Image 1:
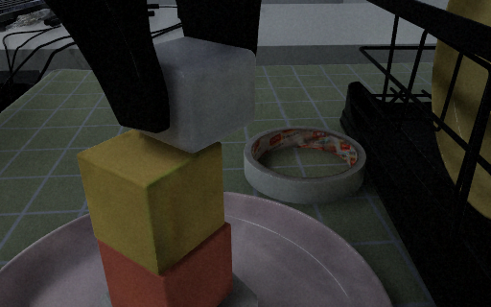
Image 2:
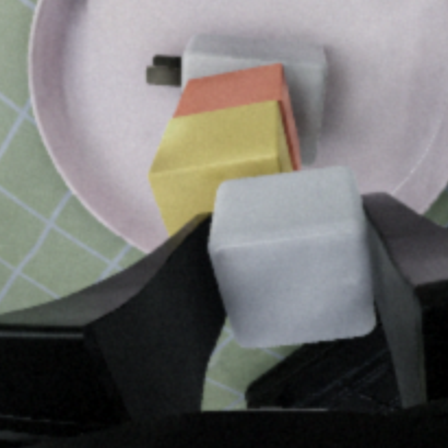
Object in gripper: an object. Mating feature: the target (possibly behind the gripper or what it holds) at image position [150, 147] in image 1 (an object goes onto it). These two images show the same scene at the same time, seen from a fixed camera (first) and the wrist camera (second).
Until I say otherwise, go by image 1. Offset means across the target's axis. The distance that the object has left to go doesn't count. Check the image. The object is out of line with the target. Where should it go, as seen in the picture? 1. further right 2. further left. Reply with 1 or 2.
2

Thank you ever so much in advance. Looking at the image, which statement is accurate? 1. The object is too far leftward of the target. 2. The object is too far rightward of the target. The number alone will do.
2

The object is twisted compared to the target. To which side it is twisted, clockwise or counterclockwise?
Clockwise

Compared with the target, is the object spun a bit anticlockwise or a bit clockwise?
clockwise

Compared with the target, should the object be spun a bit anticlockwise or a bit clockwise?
anticlockwise

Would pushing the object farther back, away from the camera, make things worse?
Yes

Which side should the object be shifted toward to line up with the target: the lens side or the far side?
the lens side

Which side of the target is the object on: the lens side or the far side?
the far side
